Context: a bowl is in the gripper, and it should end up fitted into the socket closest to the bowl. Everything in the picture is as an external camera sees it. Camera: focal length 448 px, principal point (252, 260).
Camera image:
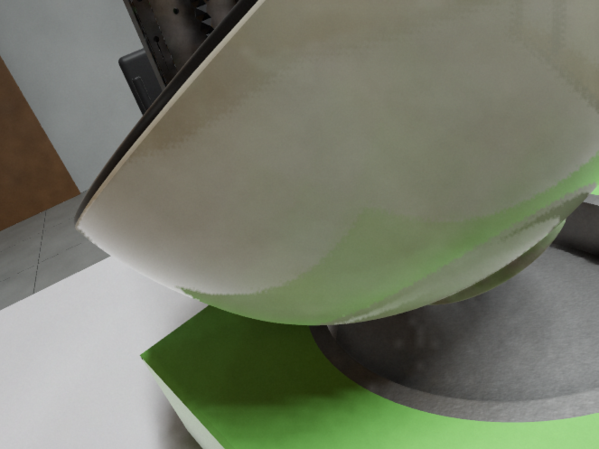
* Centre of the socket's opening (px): (476, 273)
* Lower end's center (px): (472, 238)
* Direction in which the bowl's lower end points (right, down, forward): [0.69, 0.68, 0.25]
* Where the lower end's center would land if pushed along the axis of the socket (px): (476, 272)

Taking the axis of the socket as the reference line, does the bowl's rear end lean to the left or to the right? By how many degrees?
Left, 26 degrees

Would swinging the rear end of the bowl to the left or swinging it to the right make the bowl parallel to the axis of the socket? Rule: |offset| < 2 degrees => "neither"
Right
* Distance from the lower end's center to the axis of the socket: 0 mm
